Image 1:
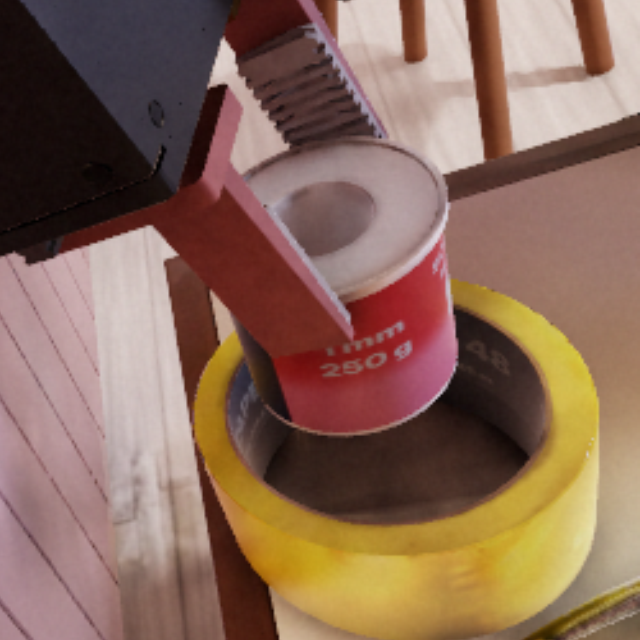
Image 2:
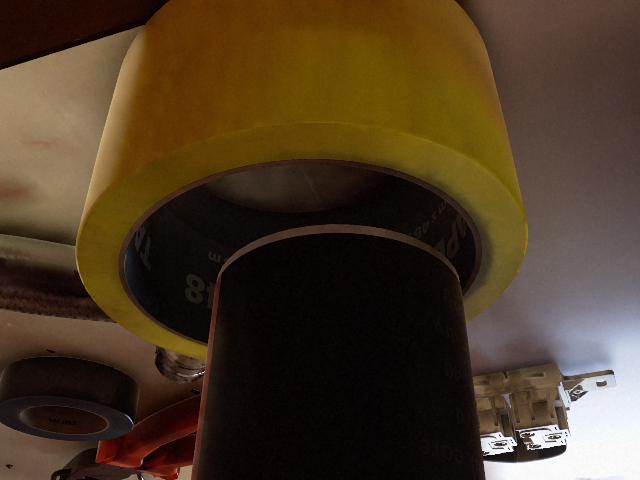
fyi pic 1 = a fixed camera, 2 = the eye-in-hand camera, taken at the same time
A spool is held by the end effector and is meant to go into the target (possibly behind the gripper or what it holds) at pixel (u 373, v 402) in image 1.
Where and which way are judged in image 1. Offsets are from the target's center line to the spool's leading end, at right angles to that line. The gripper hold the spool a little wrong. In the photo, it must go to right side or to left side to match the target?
Right side
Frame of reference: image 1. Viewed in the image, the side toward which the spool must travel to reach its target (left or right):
Right
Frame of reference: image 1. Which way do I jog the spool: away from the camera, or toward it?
toward
